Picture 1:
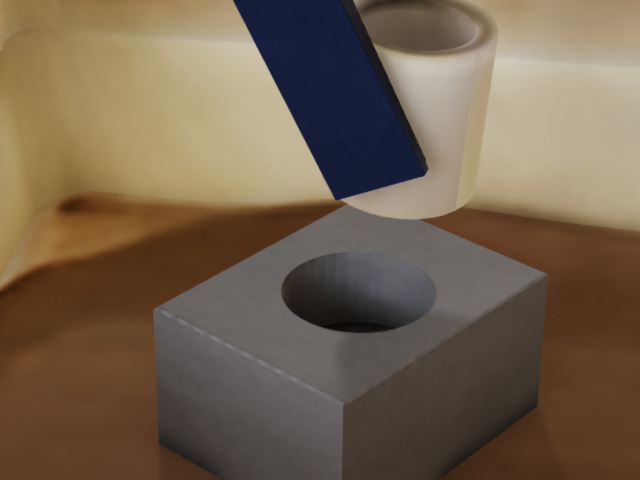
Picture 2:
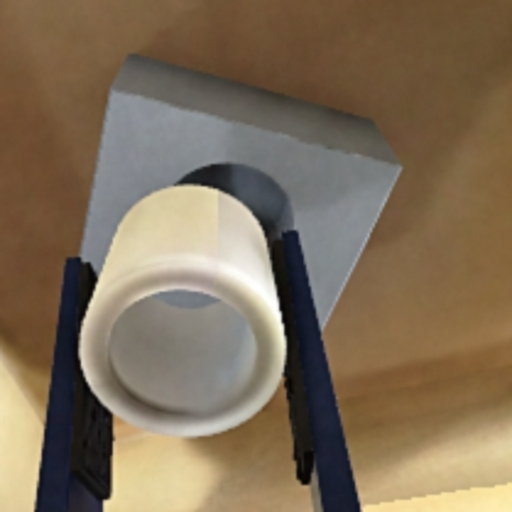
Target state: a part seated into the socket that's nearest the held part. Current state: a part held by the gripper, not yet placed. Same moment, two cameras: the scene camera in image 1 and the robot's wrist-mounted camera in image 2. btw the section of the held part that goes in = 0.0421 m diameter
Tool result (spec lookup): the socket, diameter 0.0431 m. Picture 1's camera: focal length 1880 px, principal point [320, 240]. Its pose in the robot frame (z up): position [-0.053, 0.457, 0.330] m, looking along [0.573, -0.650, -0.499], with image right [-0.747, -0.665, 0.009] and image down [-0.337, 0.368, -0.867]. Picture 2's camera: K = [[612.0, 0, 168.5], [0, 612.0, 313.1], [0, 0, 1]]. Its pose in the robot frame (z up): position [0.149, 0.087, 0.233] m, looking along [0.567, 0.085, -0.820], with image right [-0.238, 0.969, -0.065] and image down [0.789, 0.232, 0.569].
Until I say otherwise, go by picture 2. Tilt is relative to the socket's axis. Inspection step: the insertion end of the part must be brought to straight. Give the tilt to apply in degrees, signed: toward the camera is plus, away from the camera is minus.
5°
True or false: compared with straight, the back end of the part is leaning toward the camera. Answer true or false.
true
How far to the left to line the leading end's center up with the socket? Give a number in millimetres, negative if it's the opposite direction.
-10.2
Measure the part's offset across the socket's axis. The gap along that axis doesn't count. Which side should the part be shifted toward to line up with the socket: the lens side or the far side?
the far side
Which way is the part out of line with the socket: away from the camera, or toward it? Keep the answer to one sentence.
It is out of line toward the camera.
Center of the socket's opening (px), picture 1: [358, 290]
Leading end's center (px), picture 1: [398, 180]
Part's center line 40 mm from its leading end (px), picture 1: [414, 48]
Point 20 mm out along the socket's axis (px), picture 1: [360, 228]
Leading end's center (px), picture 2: [189, 259]
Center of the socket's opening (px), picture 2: [225, 228]
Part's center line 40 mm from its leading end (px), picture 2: [183, 337]
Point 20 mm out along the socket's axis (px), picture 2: [225, 259]
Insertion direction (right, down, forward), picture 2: [0.06, -0.57, 0.82]
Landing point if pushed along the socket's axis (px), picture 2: [193, 209]
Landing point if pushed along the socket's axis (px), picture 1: [395, 279]
